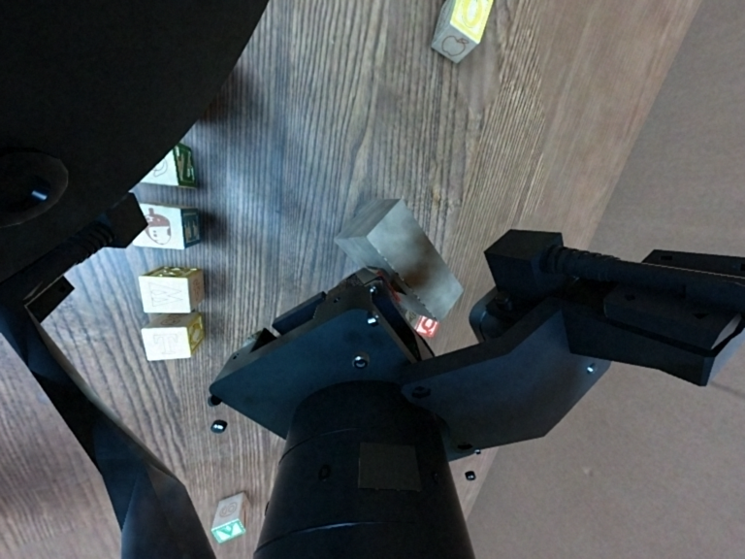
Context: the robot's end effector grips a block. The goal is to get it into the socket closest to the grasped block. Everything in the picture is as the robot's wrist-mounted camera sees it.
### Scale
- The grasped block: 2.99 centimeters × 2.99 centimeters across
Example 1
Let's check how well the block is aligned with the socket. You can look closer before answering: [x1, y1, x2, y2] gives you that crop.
[340, 240, 440, 340]
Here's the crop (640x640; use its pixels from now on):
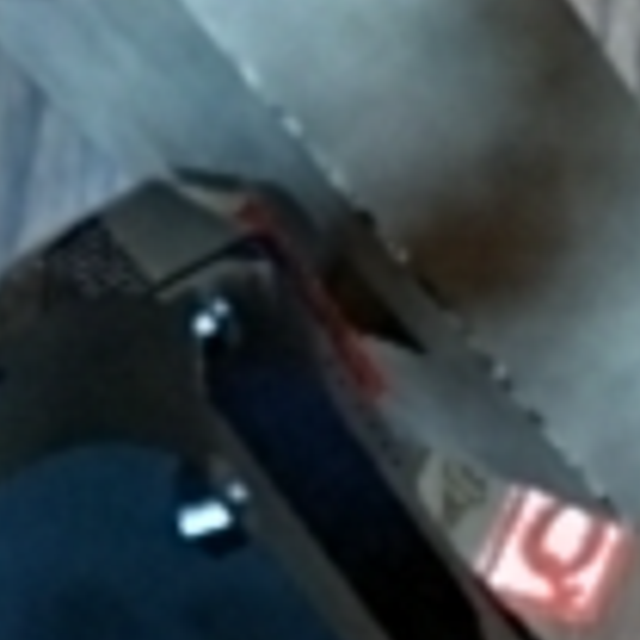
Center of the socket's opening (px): (292, 256)
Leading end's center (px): (272, 278)
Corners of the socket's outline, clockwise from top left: (162, 162), (282, 183), (432, 357), (299, 314)
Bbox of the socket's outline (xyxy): [162, 162, 432, 357]
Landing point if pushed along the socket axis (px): (296, 249)
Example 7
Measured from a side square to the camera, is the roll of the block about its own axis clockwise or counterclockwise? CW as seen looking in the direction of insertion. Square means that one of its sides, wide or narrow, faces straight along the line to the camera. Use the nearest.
Clockwise
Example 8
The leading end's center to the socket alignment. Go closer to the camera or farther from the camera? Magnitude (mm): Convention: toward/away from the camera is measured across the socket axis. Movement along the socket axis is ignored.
Hard to tell from this view: probably between 4.0 mm closer and 9.0 mm farther. I'd look again from closer, or from another side.
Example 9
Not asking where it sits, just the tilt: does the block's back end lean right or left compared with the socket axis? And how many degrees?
7° left
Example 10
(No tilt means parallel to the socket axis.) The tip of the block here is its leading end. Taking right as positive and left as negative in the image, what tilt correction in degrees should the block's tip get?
-7°
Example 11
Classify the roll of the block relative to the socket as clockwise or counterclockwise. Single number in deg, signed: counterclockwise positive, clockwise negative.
6
